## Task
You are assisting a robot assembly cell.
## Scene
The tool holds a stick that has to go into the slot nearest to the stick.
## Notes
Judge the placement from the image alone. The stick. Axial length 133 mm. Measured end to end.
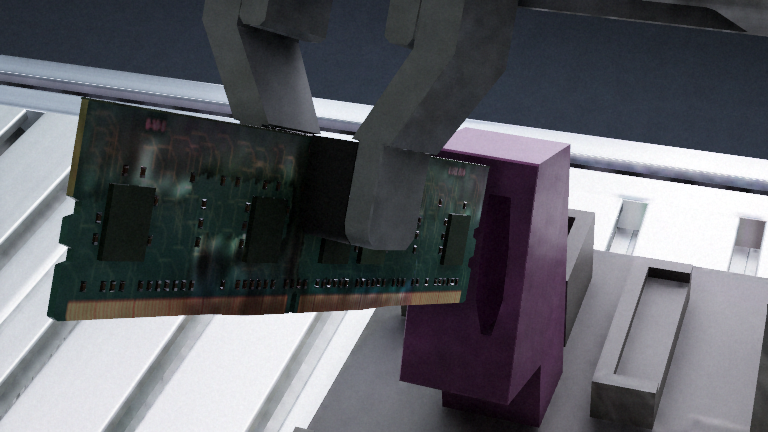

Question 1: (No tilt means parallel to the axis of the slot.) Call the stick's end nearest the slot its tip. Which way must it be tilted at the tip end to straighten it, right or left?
left

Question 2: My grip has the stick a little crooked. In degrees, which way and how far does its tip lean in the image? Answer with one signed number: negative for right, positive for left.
-9.0°

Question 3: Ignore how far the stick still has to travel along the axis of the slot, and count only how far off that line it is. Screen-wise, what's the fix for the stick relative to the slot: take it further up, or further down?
Take it further down on the screen.

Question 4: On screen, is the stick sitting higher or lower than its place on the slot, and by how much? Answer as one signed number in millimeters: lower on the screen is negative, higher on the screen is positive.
+11 mm

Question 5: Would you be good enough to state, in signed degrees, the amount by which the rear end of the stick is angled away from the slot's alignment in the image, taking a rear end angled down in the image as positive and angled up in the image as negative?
-12.3°

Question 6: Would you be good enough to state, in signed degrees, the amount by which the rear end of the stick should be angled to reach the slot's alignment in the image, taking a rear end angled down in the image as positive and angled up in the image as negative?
+12.3°

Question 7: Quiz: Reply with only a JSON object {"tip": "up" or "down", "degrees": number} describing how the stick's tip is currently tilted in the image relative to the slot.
{"tip": "down", "degrees": 12.3}
